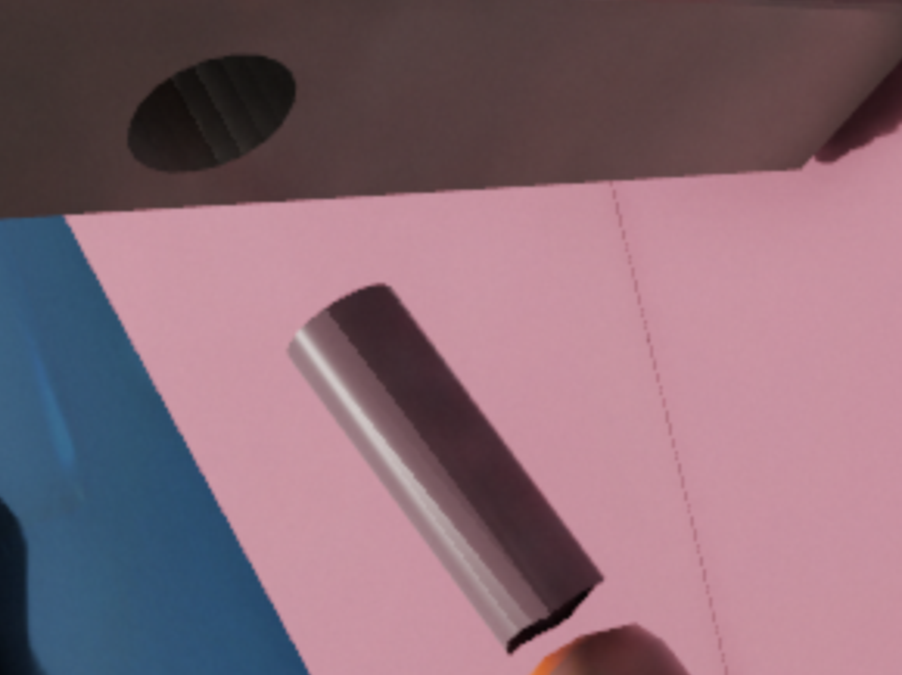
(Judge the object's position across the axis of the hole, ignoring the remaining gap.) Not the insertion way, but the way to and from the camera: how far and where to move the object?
7.4 mm closer to the camera
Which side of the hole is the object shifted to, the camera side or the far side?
The far side, 7.4 mm.
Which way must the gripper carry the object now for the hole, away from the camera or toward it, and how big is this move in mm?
Toward the camera, 7.4 mm.
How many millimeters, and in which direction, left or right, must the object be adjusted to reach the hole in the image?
0.7 mm, left
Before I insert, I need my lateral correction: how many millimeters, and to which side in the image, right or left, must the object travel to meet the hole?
0.7 mm, left
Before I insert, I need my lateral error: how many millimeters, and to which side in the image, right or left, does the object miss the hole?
0.7 mm, right
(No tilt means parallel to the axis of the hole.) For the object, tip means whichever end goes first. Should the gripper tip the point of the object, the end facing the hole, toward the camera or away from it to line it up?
Away from it
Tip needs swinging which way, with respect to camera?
Away from the camera.
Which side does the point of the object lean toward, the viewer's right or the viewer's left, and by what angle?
The viewer's left, 9°
